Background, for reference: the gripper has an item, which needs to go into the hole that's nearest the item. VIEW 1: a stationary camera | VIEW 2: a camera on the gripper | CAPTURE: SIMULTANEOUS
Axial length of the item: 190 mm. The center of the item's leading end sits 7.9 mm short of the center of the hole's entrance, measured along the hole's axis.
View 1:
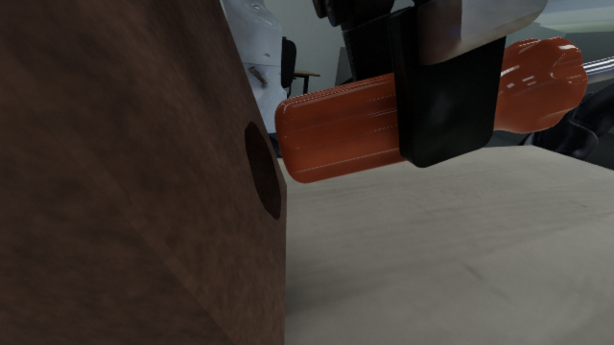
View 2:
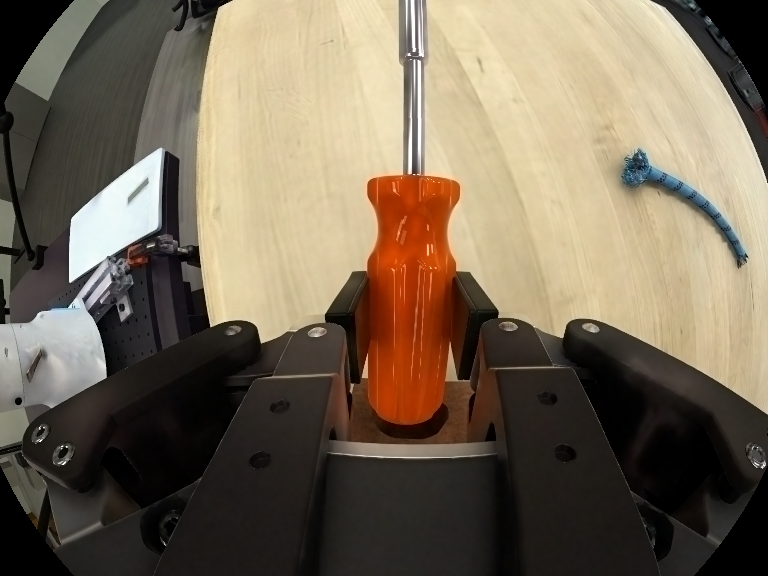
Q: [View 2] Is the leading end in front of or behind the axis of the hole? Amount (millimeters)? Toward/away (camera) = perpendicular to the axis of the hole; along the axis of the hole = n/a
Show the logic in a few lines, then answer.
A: View 2: leading end at (404, 407), hole at (409, 411)
View 1: leading end at (282, 145), hole at (266, 170)
Let g be the gap along the axis, d the offset away from view 2's camera, and s the offset to the right in view 2
s ≈ -2.0 mm
In view 2 it looks 1.6 mm out along the axis: 0.75 g + 0.66 d + 0.01 s = 1.6
In view 1 it looks -6.7 mm across the axis (down is positive): 0.92 d + 0.38 s = -6.7
Solving: g = 7.8 mm, d = -6.5 mm
Answer: in front, 6.5 mm
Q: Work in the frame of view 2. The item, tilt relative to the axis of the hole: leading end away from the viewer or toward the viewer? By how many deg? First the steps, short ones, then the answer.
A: If it were straight, the item would be seen about 49° from end-on
It's seen about 51° from end-on
Its rear end leans 51 - 49 = 2° away from the viewer, so its leading end points toward the viewer
Answer: toward, 2°
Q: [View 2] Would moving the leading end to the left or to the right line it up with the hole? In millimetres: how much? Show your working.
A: Leading end at (404, 407), hole at (409, 411)
Gap along the axis ≈ 7.9 mm
Pushed straight in, it lands at (403, 421)
Its miss has a component of 4.6 px to the left
Scale that way ≈ 2.34 px/mm
Offset = 4.6 / 2.34 = 2.0 mm
Answer: right, 2.0 mm
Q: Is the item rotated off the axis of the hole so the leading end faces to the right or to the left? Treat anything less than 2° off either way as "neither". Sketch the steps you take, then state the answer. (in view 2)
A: Leading end at (404, 407)
50 mm back along its center line: (410, 287)
If it were straight, that would be at (412, 289)
The difference has a component of 1.3 px to the left
At about 3.02 px/mm, that's 1.3 / 3.02 = 0.4 mm
Its rear end leans asin(0.4 / 50) = 0° that way
Answer: neither
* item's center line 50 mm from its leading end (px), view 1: (427, 111)
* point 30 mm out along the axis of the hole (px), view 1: (350, 147)
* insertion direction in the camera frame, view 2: [-0.02, 0.95, 0.30]
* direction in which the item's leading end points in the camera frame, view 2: [-0.01, 0.96, 0.27]
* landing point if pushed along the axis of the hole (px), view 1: (260, 151)
